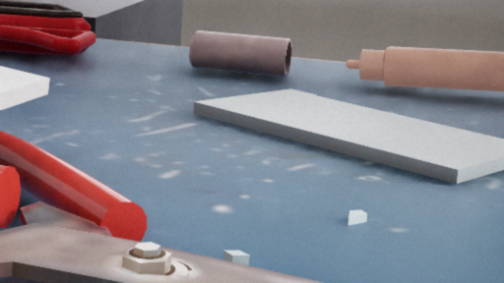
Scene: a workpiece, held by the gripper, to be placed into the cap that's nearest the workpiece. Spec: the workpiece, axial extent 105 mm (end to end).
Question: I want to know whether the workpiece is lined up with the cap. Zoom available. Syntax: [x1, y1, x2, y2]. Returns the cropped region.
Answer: [230, 0, 430, 200]
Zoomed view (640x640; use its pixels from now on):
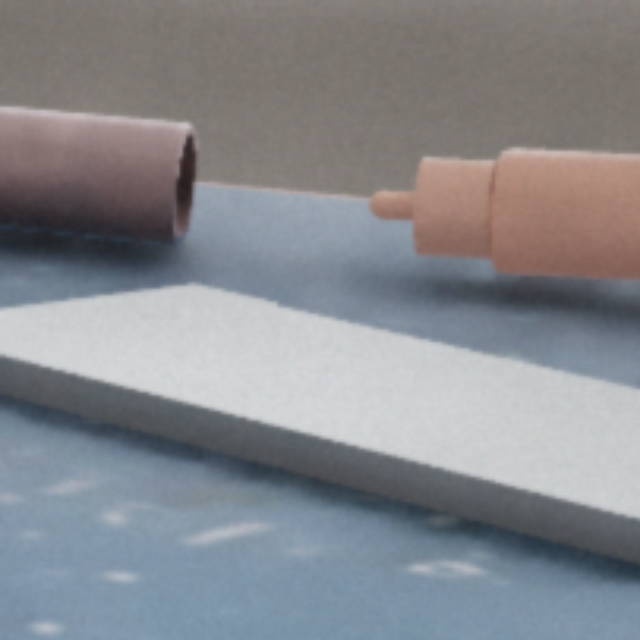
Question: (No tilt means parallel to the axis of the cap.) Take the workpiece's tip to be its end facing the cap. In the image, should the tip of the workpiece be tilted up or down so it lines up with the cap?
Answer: up
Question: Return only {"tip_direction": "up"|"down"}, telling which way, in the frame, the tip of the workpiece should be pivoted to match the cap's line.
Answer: {"tip_direction": "up"}
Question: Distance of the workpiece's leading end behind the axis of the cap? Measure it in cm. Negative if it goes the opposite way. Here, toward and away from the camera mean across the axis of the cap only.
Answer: 0.01
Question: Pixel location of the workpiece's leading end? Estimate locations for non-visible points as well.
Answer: (369, 204)
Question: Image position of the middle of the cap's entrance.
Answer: (185, 185)
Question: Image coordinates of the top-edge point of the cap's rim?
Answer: (190, 132)
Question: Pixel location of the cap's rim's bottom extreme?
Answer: (180, 237)
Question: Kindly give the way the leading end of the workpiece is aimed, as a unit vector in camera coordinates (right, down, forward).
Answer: [-0.97, -0.07, 0.25]
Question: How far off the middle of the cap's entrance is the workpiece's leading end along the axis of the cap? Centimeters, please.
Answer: 1.72 cm
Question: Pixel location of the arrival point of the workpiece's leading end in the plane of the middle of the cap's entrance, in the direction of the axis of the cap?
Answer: (185, 186)
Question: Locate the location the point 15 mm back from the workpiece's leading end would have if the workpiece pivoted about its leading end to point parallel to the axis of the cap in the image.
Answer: (532, 220)
